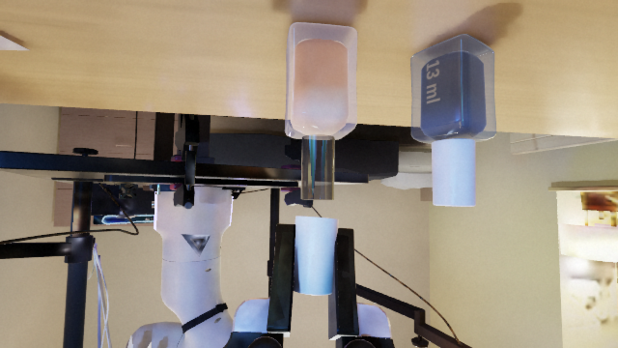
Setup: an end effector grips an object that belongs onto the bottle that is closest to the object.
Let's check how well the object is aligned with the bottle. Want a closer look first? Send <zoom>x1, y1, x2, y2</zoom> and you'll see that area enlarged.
<zoom>250, 180, 370, 300</zoom>
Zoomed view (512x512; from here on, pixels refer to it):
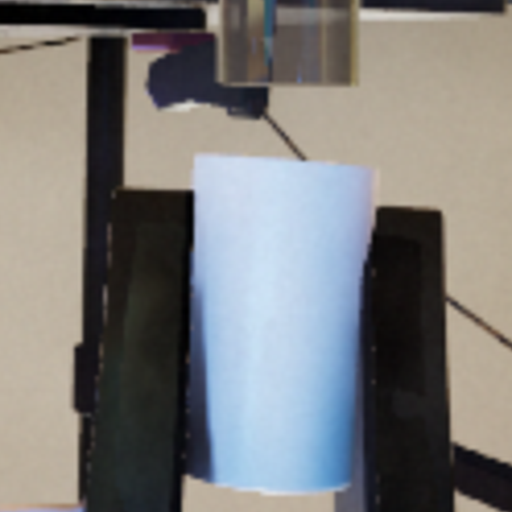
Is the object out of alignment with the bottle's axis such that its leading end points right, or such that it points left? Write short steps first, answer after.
Leading end at [287, 161]
20 mm back along its center line: [271, 385]
If it were straight, that would be at [284, 381]
The difference has a component of 13.2 px left
At about 11.03 px/mm, that's 13.2 / 11.03 = 1.2 mm
Its rear end leans asin(1.2 / 20) = 3° that way, so its leading end points right
Final answer: Right
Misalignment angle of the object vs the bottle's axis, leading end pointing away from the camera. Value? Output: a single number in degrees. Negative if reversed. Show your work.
Leading end at [287, 161]
20 mm back along its center line: [271, 385]
If it were straight, that would be at [284, 381]
The difference has a component of 5.9 px towards the camera
At about 2.79 px/mm, that's 5.9 / 2.79 = 2.1 mm
Its rear end leans asin(2.1 / 20) = 6° that way, so its leading end points away from the camera
Final answer: 6
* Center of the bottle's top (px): [288, 85]
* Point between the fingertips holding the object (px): [269, 235]
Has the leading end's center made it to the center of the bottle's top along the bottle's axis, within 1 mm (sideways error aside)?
No
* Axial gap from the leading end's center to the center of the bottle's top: 7.1 mm
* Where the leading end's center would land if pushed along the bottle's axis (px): [288, 85]
